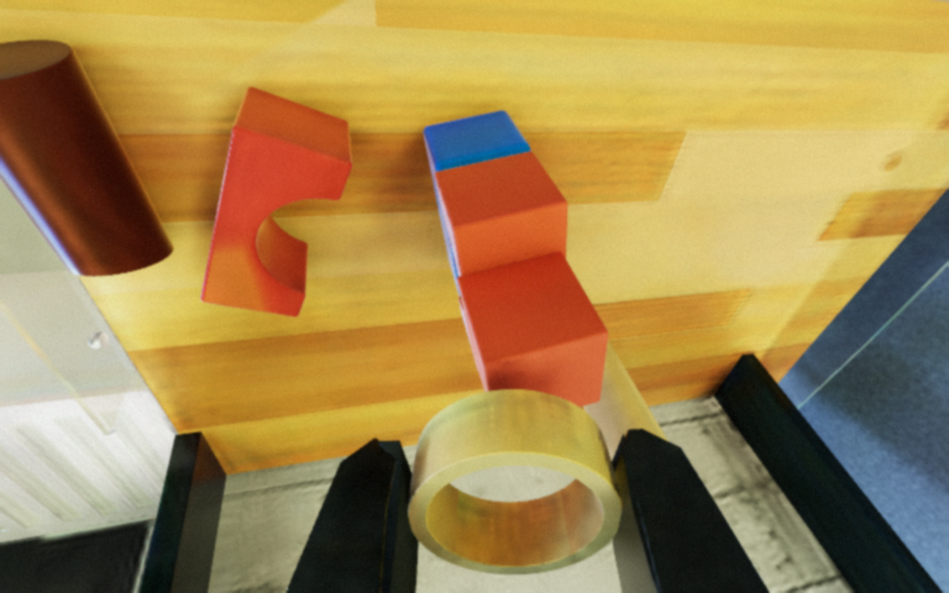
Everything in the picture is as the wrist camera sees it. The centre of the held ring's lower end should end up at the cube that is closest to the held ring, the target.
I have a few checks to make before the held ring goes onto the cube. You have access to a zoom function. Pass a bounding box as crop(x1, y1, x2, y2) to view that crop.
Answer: crop(310, 113, 790, 593)
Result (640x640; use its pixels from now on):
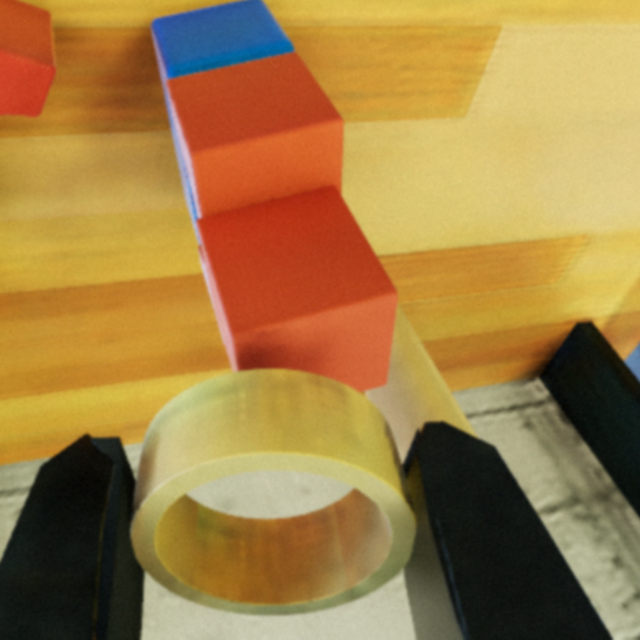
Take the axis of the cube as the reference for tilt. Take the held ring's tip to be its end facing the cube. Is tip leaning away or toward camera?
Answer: away
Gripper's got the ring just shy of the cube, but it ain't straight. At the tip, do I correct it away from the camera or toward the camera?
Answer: Toward
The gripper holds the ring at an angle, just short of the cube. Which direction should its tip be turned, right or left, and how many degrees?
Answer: Left, 11 degrees
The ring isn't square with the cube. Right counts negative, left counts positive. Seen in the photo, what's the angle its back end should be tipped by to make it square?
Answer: -11°
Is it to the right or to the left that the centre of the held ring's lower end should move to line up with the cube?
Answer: Right
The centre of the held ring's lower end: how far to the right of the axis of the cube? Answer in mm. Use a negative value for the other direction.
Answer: -13.8
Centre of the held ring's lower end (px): (267, 458)
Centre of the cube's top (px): (318, 365)
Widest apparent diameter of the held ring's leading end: 252 px
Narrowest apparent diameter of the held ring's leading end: 163 px
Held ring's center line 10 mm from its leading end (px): (270, 514)
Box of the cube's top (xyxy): [231, 292, 401, 426]
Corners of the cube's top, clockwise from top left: (231, 338), (401, 292), (389, 387), (248, 426)
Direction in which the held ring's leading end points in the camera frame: [0.02, -0.55, 0.84]
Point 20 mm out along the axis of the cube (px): (361, 466)
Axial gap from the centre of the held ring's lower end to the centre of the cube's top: 14.4 mm
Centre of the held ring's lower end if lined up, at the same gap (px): (348, 435)
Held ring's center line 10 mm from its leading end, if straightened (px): (286, 518)
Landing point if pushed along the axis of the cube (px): (244, 384)
